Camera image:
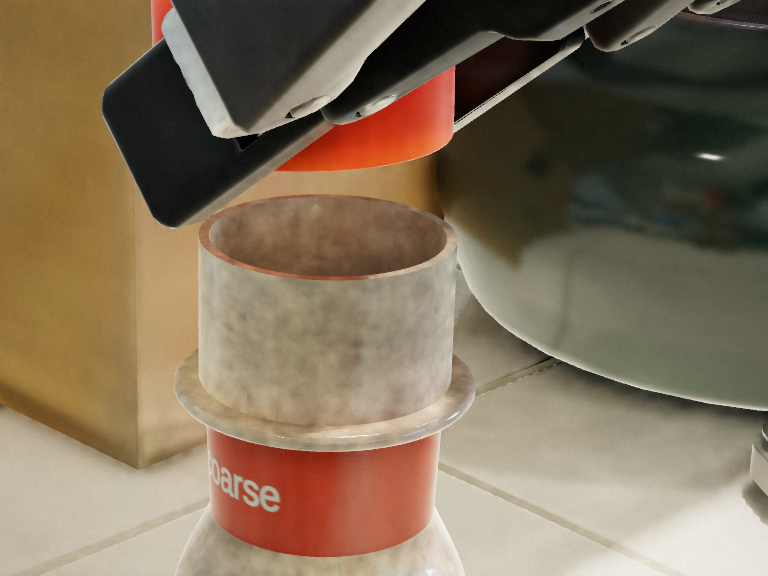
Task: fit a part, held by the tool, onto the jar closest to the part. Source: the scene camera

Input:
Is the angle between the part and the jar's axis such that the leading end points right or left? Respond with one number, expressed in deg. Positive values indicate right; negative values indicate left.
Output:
1
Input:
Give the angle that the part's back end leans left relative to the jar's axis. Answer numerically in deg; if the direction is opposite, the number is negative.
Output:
1
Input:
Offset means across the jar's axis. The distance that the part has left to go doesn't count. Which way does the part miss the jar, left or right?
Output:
left
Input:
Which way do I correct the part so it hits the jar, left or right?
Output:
right
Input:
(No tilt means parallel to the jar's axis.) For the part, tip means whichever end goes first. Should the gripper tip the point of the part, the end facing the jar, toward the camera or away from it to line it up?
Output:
Away from it
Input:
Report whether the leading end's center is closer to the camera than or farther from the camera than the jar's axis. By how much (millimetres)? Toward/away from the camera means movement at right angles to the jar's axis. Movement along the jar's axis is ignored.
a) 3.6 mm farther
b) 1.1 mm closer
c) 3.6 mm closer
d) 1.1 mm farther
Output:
d
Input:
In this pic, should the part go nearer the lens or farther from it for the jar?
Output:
Nearer
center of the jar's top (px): [328, 234]
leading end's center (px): [304, 132]
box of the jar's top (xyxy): [198, 194, 458, 280]
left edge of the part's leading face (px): [155, 132]
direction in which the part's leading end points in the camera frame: [-0.01, 0.94, 0.33]
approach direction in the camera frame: [-0.03, 0.93, 0.36]
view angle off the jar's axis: 71°
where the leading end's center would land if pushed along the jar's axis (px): [303, 231]
